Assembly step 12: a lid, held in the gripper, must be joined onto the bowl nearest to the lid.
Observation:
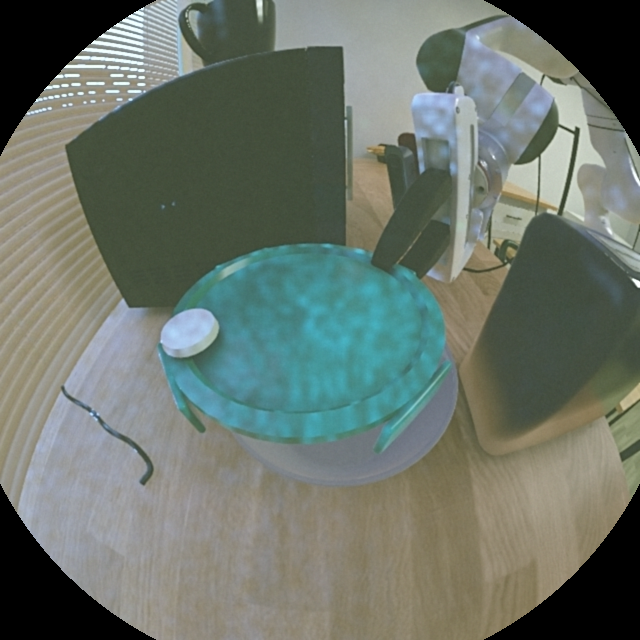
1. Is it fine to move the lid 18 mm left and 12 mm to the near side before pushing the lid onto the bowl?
Not yet. That move goes the wrong way. Swing the lid's top 2 deg to the near side, pivoting on its lower end. Move the lid 18 mm right and 12 mm to the near side. Then push it straight on.
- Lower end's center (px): (304, 333)
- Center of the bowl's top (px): (338, 357)
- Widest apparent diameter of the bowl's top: 242 px
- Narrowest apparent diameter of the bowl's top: 201 px
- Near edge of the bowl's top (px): (351, 486)
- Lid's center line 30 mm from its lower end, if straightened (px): (299, 290)
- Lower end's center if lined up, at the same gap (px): (338, 348)
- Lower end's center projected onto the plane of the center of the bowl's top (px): (305, 343)
